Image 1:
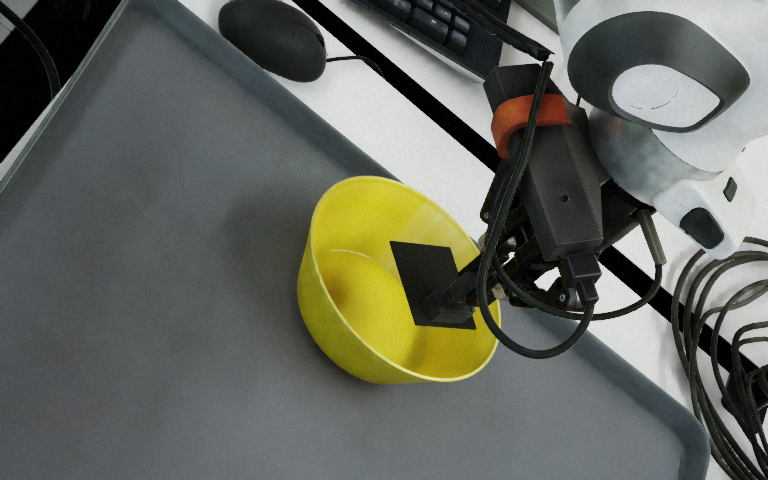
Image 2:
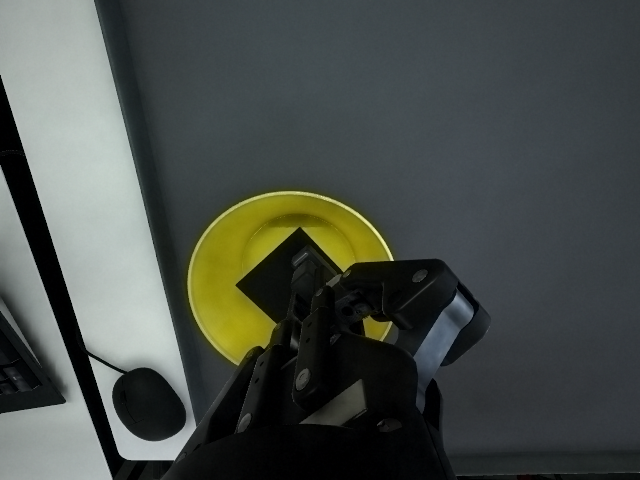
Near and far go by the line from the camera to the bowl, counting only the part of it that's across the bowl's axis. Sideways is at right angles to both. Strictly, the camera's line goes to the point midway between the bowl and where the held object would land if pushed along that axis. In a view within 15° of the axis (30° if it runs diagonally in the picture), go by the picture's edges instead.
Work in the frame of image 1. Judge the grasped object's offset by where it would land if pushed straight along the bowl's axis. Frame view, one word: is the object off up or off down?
down
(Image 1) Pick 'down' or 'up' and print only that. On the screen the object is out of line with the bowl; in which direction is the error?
down
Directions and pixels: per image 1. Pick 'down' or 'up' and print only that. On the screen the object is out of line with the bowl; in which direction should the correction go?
up
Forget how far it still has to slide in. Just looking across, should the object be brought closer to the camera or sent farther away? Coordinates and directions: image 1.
closer
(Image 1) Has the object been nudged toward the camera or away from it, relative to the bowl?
Away from it
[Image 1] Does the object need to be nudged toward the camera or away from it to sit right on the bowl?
Toward it
